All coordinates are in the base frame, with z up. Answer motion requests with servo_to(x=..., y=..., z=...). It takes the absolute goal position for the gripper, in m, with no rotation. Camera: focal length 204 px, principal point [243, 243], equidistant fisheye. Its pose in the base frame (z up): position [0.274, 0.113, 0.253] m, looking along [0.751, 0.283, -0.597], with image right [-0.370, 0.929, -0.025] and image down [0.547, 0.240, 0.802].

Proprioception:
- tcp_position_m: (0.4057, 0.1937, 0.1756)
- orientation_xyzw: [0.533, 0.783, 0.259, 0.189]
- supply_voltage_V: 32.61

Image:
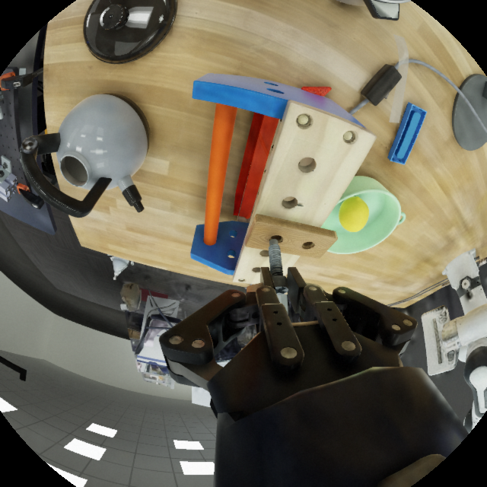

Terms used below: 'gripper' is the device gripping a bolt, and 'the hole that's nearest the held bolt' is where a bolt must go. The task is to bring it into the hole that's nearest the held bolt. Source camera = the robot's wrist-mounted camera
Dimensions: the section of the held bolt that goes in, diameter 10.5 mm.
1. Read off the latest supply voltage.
32.61 V
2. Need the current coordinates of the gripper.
(0.4057, 0.1937, 0.1756)
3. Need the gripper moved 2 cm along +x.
servo_to(x=0.4257, y=0.1937, z=0.1756)
